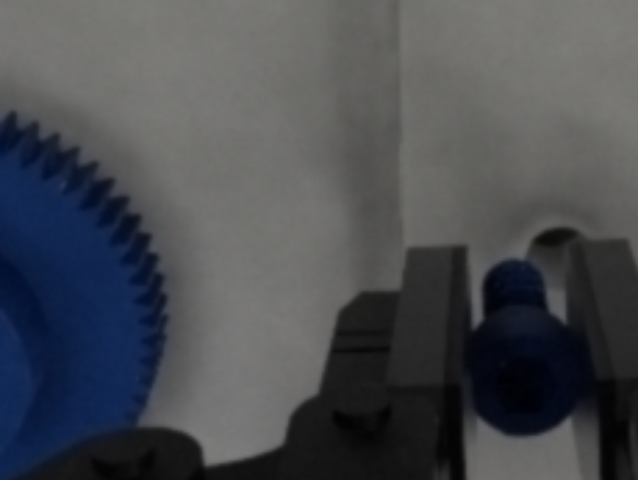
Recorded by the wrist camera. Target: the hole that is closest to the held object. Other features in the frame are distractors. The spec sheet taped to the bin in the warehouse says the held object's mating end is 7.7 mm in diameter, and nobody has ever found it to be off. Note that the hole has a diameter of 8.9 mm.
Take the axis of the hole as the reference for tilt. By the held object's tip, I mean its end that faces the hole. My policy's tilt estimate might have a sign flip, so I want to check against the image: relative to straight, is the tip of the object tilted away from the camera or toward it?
The tip is tilted away from the camera.

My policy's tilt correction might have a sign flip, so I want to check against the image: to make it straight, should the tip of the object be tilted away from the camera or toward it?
The tip should be tilted toward the camera.

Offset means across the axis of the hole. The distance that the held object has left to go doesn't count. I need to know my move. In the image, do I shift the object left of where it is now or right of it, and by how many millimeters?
Right of it, 6 mm

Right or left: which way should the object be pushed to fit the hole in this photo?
It should be pushed to the right.

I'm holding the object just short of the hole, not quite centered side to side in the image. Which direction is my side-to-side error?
Leftward.

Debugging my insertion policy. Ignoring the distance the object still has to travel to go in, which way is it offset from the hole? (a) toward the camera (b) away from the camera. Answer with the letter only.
a
